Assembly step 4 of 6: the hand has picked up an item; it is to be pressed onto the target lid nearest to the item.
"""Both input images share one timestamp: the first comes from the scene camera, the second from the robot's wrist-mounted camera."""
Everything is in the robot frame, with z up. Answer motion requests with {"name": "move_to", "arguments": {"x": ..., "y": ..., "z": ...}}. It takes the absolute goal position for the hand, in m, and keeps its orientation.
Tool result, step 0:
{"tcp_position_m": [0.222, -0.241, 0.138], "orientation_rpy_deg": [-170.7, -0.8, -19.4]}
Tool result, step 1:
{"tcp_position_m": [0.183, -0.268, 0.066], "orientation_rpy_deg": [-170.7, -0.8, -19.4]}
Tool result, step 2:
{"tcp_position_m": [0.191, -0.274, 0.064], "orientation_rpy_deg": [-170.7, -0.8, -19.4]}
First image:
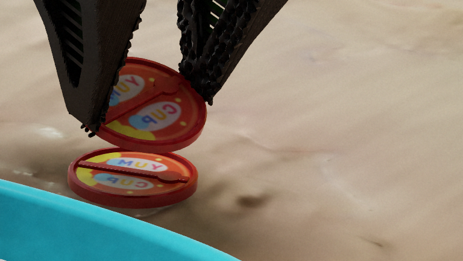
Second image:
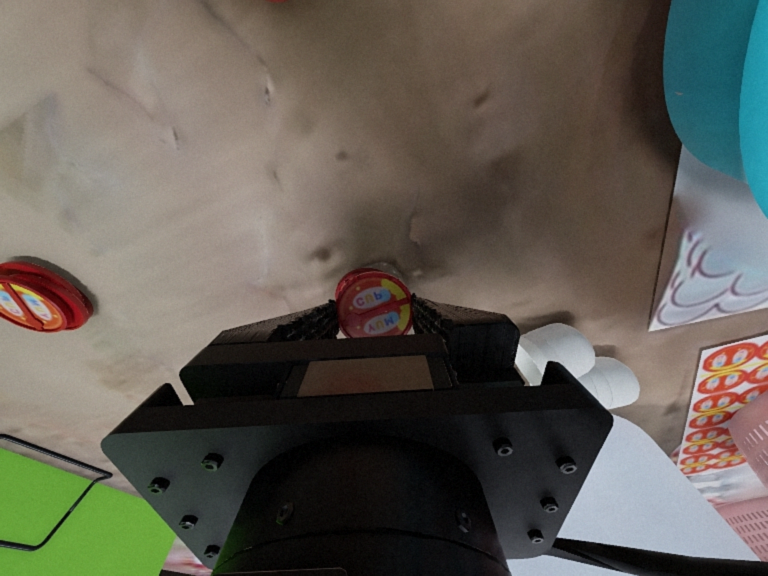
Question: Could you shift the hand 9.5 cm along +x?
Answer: {"name": "move_to", "arguments": {"x": 0.286, "y": -0.274, "z": 0.064}}
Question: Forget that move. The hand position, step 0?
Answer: [0.222, -0.241, 0.138]
